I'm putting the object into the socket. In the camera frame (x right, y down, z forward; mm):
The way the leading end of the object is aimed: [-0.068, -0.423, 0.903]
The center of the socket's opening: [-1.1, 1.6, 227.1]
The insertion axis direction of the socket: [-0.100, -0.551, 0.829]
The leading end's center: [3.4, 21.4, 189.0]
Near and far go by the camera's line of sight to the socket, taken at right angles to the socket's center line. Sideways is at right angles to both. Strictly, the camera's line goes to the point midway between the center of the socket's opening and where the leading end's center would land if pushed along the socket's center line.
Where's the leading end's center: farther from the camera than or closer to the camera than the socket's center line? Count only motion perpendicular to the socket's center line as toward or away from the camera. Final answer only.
closer
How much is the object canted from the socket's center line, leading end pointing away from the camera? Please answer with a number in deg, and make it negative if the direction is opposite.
9
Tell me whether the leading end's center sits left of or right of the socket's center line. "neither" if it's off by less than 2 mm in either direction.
neither
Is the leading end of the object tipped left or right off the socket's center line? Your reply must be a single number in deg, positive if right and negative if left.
1
